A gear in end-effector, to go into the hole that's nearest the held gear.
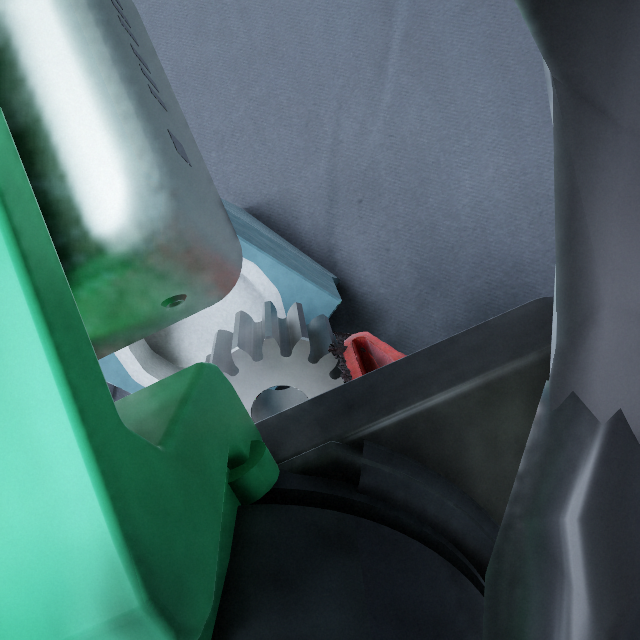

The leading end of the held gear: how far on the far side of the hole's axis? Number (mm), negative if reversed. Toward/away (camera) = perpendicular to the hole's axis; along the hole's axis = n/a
2.9

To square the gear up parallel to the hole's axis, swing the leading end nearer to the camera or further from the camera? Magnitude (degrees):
1° nearer

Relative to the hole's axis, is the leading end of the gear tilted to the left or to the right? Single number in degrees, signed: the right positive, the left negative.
1

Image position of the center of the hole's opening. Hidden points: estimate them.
(199, 329)

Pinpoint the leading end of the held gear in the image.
(278, 367)

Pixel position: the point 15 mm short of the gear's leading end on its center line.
(280, 392)

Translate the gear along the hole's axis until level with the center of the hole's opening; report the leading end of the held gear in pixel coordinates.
(275, 339)

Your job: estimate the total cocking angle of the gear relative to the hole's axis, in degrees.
2
